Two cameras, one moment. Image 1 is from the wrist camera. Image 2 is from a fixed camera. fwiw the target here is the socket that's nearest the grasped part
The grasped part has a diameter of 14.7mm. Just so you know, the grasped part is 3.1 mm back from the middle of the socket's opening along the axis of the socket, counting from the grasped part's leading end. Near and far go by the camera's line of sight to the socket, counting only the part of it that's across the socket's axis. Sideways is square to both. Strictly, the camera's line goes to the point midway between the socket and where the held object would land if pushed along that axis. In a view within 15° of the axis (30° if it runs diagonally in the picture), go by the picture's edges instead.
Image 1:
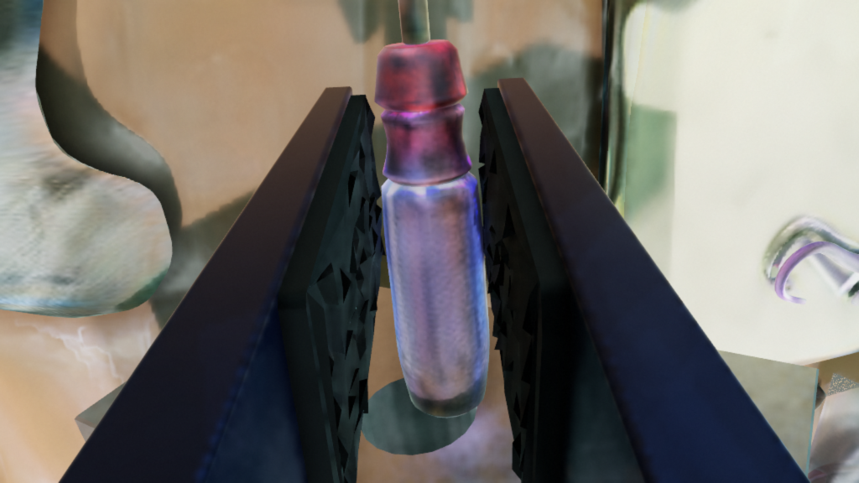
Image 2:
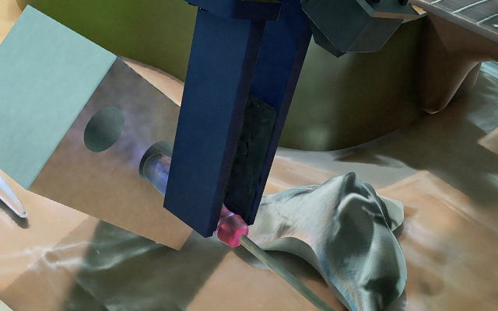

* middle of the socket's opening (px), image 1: (418, 411)
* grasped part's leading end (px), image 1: (448, 399)
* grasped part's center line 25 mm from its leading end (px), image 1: (436, 261)
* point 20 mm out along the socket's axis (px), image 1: (399, 312)
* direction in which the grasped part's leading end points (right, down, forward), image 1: [0.09, 0.92, 0.38]
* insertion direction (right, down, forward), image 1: [0.14, 0.89, 0.43]
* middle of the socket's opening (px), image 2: (156, 160)
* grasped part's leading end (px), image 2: (152, 163)
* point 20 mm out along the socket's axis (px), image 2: (187, 181)
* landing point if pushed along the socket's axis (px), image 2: (147, 159)
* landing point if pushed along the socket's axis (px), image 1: (450, 413)
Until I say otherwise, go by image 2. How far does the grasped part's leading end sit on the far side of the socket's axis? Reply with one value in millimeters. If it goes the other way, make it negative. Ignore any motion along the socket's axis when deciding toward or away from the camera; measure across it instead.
-5.5
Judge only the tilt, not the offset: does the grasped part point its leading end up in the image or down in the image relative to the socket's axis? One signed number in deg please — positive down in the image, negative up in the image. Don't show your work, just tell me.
-5
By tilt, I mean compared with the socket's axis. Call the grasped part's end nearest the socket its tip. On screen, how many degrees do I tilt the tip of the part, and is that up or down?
5°, down
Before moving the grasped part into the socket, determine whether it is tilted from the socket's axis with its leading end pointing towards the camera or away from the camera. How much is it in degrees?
1 degree away
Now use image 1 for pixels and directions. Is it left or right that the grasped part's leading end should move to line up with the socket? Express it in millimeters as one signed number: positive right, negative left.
-5.4
